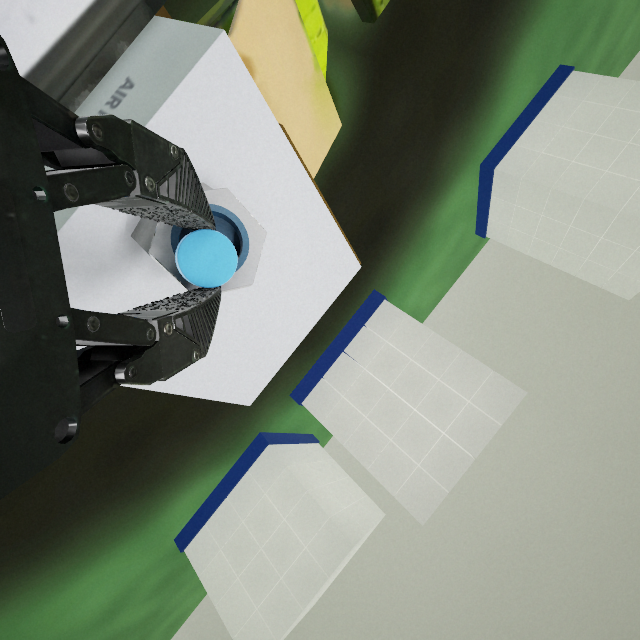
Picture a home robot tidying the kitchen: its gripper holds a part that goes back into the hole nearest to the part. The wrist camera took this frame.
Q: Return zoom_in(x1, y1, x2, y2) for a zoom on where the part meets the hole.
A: zoom_in(110, 190, 310, 390)
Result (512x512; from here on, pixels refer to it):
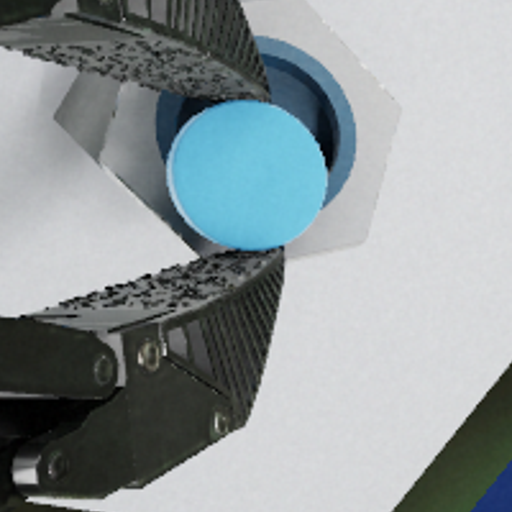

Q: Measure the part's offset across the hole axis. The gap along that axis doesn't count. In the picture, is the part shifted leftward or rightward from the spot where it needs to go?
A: It's shifted leftward.

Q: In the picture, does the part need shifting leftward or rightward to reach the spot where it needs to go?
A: It needs shifting rightward.

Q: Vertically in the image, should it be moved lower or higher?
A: Higher

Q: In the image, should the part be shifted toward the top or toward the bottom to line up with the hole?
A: Toward the top

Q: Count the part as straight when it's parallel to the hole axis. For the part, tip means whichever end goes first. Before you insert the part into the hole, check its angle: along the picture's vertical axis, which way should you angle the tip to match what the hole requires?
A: Down
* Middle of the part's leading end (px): [244, 177]
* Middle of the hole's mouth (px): [260, 131]
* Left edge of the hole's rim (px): [174, 124]
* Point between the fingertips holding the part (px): [253, 176]
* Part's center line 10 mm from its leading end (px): [249, 176]
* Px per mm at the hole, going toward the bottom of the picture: 4.1
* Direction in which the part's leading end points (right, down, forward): [-0.42, -0.16, 0.90]
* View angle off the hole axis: 13°

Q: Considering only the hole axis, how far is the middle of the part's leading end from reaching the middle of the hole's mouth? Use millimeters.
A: Unclear from nearly end-on: about 0 to 17 mm. A look from the side would settle it.
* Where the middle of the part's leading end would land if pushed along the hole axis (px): [242, 184]
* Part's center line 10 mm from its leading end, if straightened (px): [247, 169]
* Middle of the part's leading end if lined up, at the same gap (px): [263, 122]
